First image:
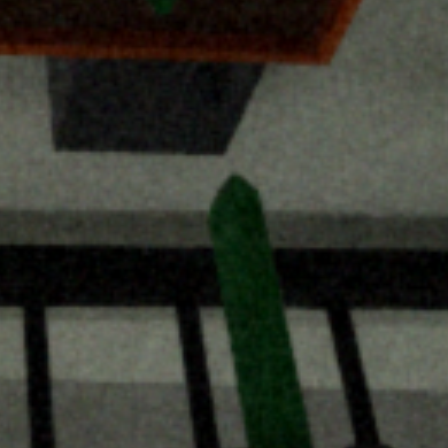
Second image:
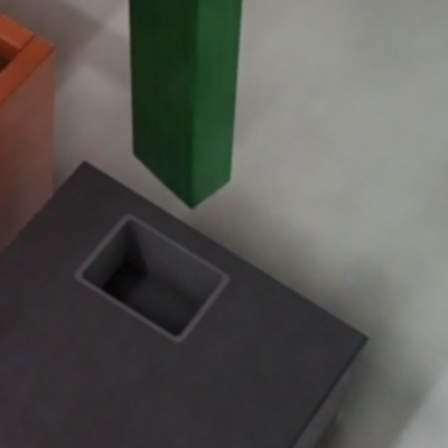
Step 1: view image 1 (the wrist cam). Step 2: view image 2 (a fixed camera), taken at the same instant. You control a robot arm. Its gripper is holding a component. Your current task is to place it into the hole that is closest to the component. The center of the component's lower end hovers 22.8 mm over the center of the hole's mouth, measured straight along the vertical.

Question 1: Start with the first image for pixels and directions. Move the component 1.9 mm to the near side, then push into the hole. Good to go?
No. Swing the component's tail end 4° to the far side, pivoting on its leading end. Turn it 13° counterclockwise, as seen from its tail end. Then make that move, and push it straight in.

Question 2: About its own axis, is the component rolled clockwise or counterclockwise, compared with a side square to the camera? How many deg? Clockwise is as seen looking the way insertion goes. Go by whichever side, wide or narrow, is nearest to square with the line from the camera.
Unclear from this view: somewhere between 57° clockwise and 29° clockwise. I'd look again from closer, or from another side.
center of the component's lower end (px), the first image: (228, 182)
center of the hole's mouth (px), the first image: (214, 81)
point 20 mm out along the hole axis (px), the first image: (229, 164)
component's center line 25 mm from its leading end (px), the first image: (250, 294)
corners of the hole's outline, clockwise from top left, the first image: (197, 57), (250, 59), (230, 103), (180, 101)
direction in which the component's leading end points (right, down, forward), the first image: [-0.02, -0.75, 0.66]
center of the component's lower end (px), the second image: (181, 190)
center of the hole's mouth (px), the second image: (153, 276)
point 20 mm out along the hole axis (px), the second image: (164, 193)
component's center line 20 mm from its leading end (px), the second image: (183, 83)
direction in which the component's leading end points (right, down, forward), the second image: [-0.14, 0.53, 0.84]
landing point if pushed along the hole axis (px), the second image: (166, 285)
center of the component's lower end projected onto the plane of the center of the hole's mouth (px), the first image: (211, 87)
